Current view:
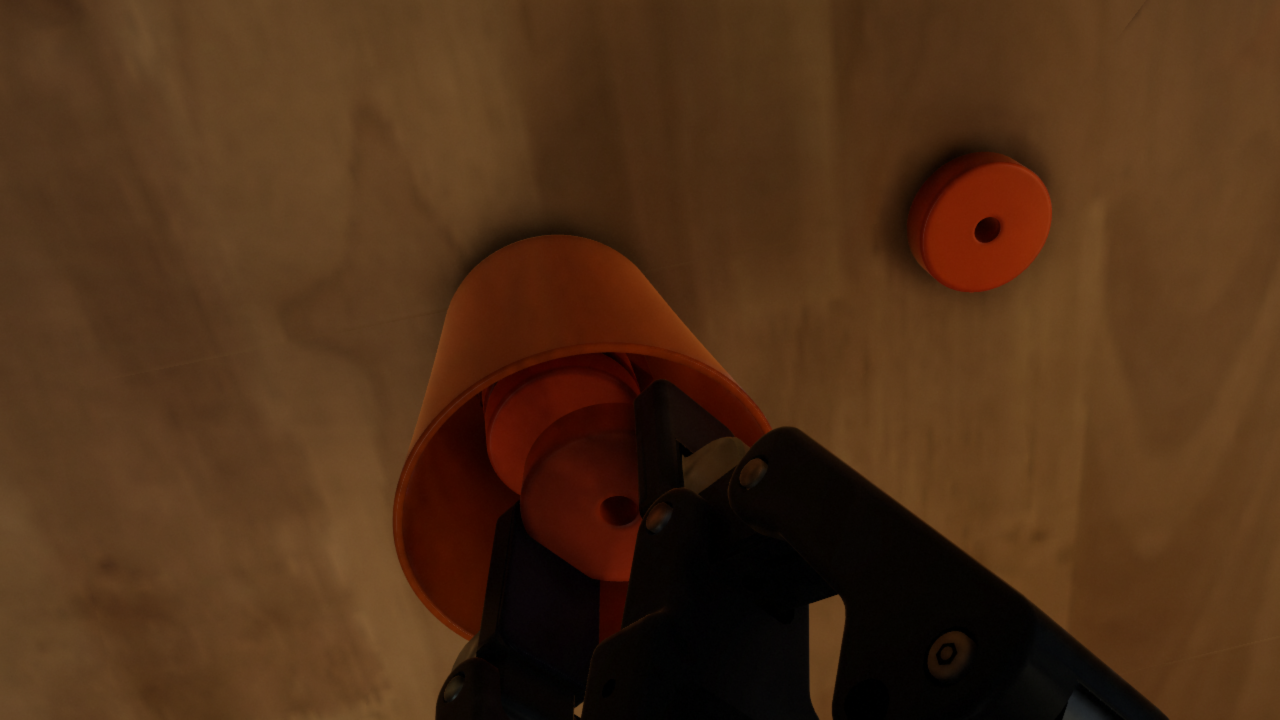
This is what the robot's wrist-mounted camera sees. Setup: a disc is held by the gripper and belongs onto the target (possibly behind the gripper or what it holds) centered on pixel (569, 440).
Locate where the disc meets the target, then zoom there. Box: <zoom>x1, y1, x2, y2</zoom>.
<zoom>410, 250, 820, 660</zoom>
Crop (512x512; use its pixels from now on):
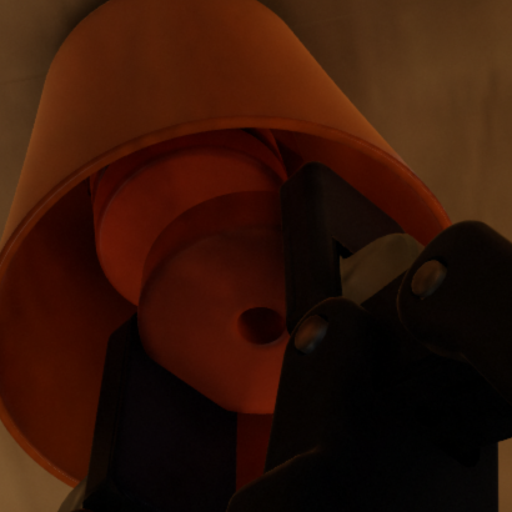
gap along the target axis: 30 mm
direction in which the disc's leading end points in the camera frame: [-0.01, -0.52, 0.85]
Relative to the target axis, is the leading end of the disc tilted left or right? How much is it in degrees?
right, 9 degrees
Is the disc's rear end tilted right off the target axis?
no
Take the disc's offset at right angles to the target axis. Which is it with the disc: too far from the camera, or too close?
Too close to the camera, 9 mm.
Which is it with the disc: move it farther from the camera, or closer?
Move it farther from the camera, 9 mm.
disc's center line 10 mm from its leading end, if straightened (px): (270, 323)
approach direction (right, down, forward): [-0.17, -0.48, 0.86]
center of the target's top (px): (199, 237)
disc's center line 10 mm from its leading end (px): (260, 326)
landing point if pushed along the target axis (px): (234, 187)
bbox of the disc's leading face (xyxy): [142, 187, 378, 373]
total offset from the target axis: 12 mm
